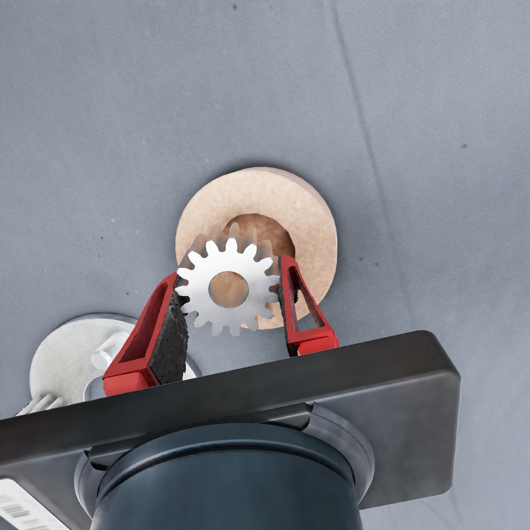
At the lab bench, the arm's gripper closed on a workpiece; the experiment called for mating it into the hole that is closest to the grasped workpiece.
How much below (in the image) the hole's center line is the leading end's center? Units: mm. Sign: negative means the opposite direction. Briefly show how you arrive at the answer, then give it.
Leading end at (232,268), hole at (253,255)
Gap along the axis ≈ 31.0 mm
Pushed straight in, it lands at (247,249)
Its miss has a component of 5.1 px toward the top of the picture
Scale that way ≈ 1.83 px/mm
Offset = 5.1 / 1.83 = 2.8 mm
=> -2.8
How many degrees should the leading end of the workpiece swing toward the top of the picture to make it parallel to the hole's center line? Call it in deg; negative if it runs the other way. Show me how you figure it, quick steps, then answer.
Leading end at (232,268)
20 mm back along its center line: (229,284)
If it were straight, that would be at (219,283)
The difference has a component of 1.1 px toward the bottom of the picture
At about 2.34 px/mm, that's 1.1 / 2.34 = 0.5 mm
Its rear end leans asin(0.5 / 20) = 1° that way, so its leading end points toward the top of the picture
=> -1
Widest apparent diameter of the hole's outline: 85 px
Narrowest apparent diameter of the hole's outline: 79 px
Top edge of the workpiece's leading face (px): (230,221)
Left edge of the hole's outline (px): (212,253)
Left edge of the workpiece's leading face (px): (184,268)
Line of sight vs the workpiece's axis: 20 degrees
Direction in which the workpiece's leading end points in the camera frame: [-0.03, -0.33, 0.94]
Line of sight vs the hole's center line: 20 degrees
